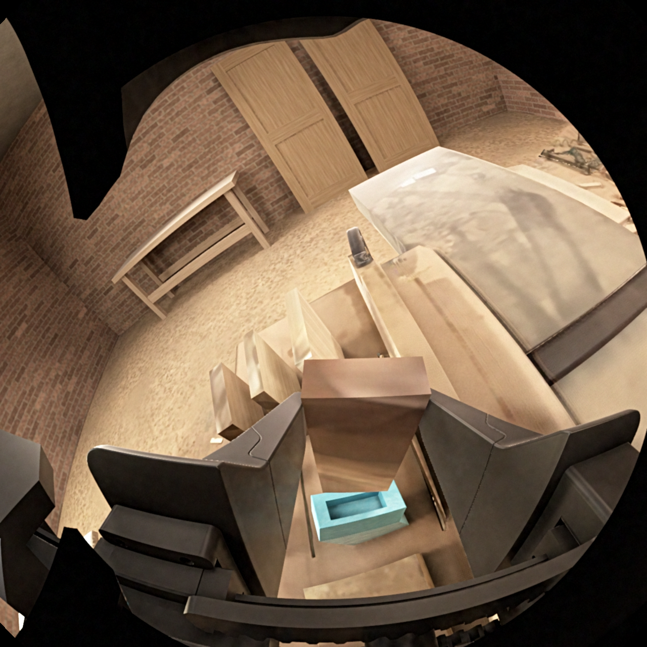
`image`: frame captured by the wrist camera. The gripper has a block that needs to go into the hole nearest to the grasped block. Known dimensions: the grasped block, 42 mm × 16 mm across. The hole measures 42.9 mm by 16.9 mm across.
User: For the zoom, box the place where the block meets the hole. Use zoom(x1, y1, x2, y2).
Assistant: zoom(210, 290, 540, 620)
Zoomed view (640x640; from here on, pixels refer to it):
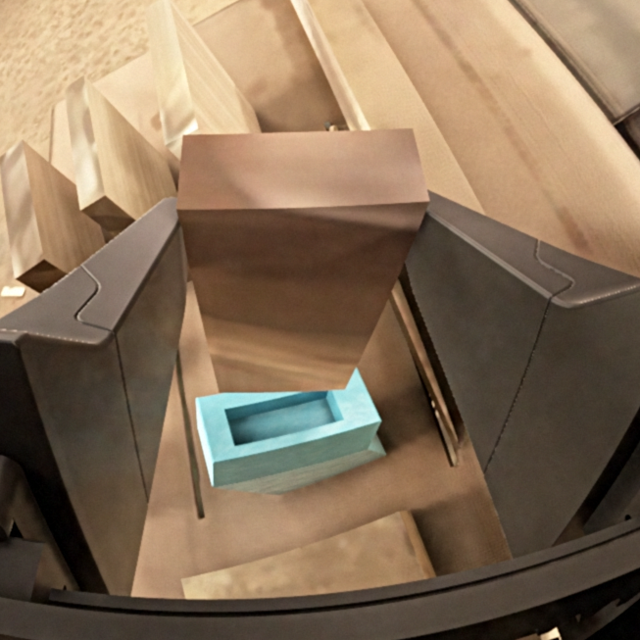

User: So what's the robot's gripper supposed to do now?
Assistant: Tilt the block's tail end 15° farther from the camera, pivoting on its leading end. Roll it 15° counterclockwise, as seen from its tail end. Shift the block 4 mm right. Then guide it straight in.

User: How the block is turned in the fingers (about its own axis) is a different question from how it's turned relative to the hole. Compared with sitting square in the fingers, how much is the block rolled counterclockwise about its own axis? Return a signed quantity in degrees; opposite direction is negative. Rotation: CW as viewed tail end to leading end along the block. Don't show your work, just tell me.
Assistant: -2
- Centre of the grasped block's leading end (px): (281, 370)
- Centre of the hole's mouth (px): (284, 415)
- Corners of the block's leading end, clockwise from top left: (220, 349), (342, 346), (345, 389), (219, 393)
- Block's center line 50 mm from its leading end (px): (287, 317)
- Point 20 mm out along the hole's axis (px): (288, 391)
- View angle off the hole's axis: 27°
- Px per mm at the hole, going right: 2.6
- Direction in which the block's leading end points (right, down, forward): [0.06, 0.72, 0.69]
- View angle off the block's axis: 17°
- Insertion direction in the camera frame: [0.00, 0.88, 0.48]
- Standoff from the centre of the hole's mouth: 33 mm
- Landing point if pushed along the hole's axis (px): (275, 413)
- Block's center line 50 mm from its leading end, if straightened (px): (295, 278)
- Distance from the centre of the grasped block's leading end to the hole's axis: 4 mm
